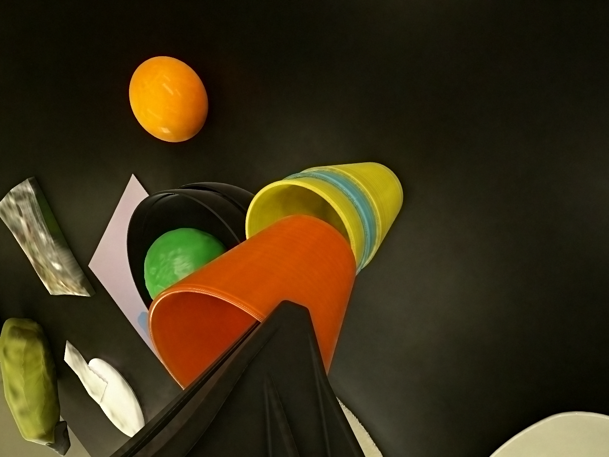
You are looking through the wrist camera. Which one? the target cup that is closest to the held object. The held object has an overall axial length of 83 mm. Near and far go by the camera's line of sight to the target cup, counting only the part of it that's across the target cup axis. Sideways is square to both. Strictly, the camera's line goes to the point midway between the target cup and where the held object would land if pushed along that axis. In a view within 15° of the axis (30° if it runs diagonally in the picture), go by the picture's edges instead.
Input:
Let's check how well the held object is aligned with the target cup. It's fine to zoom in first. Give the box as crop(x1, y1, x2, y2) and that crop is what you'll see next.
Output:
crop(240, 110, 530, 400)
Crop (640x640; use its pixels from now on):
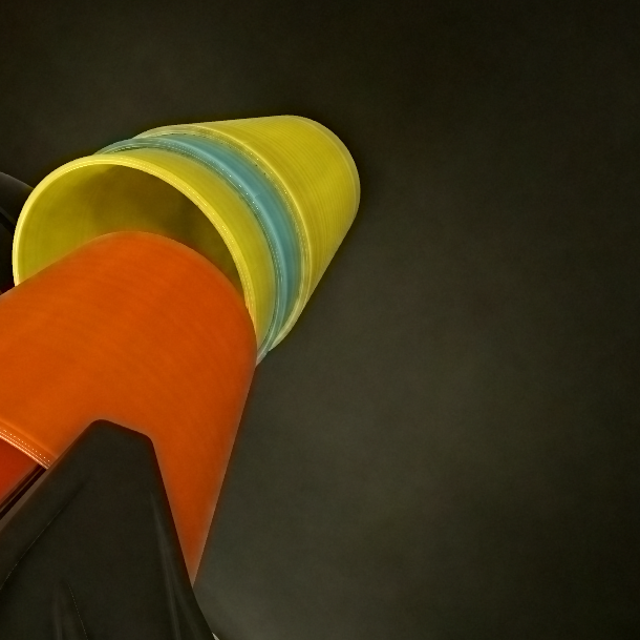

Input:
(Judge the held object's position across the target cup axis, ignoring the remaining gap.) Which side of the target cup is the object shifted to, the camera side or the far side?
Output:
The camera side, 12.7 mm.

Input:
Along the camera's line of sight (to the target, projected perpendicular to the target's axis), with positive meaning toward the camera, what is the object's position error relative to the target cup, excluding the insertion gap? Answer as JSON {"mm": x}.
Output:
{"mm": 12.7}

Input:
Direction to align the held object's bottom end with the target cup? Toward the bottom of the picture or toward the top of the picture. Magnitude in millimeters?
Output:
up, 11.2 mm

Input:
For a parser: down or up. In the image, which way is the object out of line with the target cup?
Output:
down

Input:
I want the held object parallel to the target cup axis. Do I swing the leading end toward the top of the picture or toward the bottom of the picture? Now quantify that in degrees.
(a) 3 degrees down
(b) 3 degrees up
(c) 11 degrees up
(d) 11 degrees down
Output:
d

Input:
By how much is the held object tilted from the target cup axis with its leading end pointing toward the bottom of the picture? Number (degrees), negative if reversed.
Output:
-11

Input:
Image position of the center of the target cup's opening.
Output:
[123, 295]

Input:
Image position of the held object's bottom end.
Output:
[155, 325]

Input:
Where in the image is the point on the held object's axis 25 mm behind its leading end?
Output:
[111, 382]

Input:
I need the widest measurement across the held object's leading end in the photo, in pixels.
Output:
216 px

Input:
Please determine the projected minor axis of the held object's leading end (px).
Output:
161 px

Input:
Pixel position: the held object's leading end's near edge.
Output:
[230, 276]

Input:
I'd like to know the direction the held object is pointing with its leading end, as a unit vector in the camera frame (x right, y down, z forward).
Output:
[0.42, -0.47, 0.78]

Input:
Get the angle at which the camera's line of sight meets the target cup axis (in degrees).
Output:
40 degrees

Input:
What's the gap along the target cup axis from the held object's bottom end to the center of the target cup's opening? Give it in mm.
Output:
11.5 mm

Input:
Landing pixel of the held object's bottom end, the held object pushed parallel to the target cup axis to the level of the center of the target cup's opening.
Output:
[177, 308]

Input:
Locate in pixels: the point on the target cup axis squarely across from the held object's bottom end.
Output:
[100, 310]

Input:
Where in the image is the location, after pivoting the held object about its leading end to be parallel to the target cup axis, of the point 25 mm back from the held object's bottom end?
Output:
[100, 366]
